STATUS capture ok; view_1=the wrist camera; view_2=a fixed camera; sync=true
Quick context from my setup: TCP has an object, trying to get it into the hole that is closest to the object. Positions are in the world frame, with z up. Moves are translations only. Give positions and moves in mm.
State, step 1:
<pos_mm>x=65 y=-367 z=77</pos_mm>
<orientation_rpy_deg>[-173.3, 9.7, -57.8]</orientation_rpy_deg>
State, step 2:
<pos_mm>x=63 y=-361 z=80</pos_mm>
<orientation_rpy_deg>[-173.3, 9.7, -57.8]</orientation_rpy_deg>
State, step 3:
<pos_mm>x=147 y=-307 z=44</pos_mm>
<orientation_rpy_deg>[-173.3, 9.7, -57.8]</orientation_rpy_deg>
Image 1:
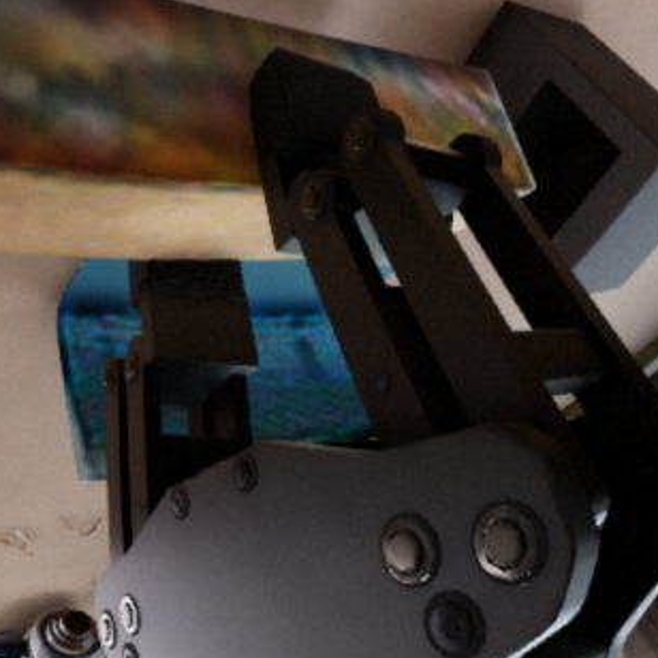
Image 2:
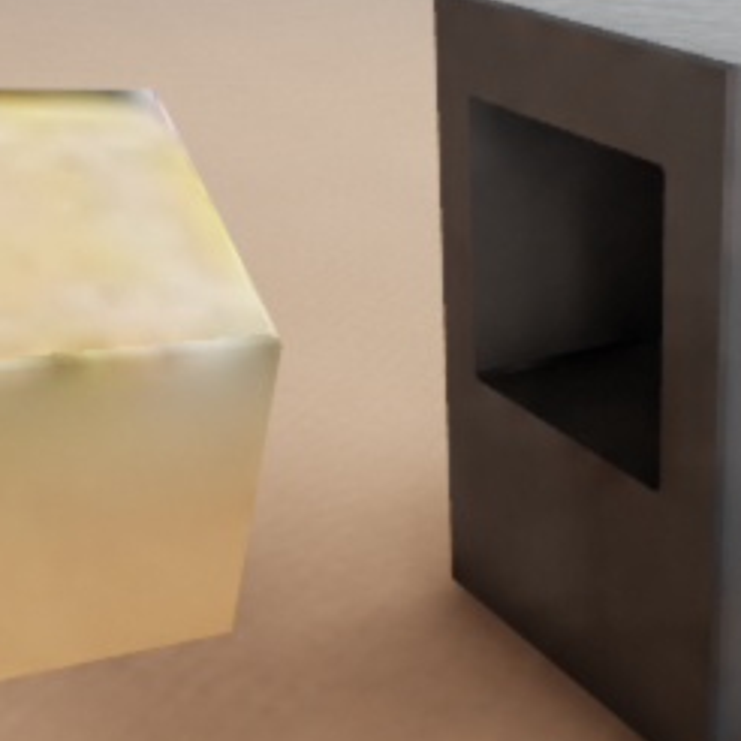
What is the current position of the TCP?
x=147 y=-307 z=44

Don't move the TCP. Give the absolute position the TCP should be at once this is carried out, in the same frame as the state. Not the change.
x=147 y=-307 z=44

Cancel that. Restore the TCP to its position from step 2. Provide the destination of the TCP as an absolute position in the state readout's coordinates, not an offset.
x=63 y=-361 z=80
